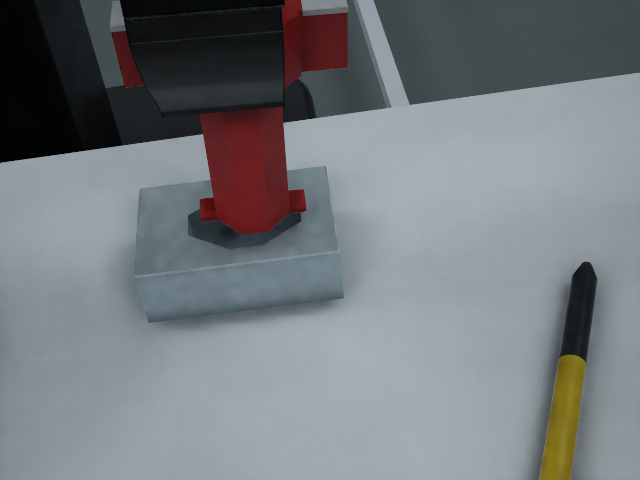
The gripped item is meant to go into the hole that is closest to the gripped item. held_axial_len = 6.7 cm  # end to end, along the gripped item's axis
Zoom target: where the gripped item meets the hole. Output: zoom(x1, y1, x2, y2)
zoom(160, 70, 410, 320)
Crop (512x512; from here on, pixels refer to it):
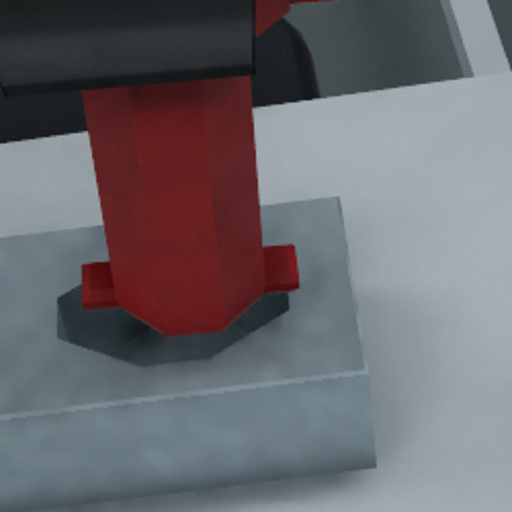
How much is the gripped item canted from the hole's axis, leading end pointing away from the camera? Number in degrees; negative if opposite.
+4
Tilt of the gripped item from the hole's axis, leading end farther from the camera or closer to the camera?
Farther
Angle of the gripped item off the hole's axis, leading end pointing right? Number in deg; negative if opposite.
-2
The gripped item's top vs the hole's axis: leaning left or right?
Right
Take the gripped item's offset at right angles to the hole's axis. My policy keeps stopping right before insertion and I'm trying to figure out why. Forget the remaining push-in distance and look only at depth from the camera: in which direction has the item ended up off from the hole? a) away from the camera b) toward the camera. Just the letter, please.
b
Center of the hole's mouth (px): (172, 303)
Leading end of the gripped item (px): (191, 287)
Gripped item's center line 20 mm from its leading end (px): (178, 180)
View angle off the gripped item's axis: 44°
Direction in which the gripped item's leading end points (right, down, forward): [0.02, 0.66, 0.75]
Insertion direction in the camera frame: [0.07, 0.70, 0.71]
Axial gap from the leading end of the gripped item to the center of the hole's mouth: 4 mm
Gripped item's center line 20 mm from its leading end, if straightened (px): (171, 174)
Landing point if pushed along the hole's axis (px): (195, 310)
